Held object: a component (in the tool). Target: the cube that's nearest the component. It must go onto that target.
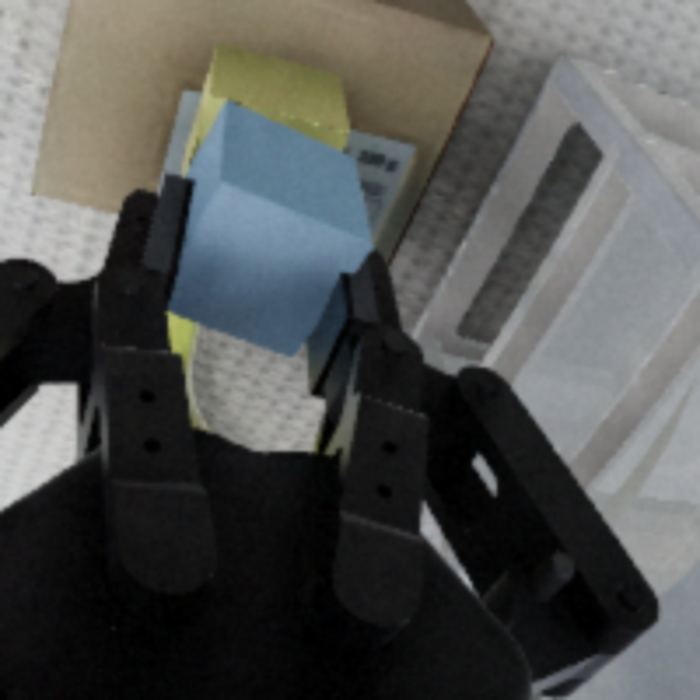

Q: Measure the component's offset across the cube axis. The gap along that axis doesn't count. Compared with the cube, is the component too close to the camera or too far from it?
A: Too close
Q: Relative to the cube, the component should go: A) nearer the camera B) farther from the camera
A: B
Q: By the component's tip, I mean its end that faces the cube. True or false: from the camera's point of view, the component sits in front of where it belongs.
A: True
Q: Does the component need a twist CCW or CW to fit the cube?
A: It needs a 10.3° twist CCW.
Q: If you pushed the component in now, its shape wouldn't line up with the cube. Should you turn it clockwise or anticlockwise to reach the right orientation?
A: Turn it anticlockwise.
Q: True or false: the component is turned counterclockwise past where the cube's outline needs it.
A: False
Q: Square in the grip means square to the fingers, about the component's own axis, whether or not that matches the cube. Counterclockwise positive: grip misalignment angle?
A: -10.7°
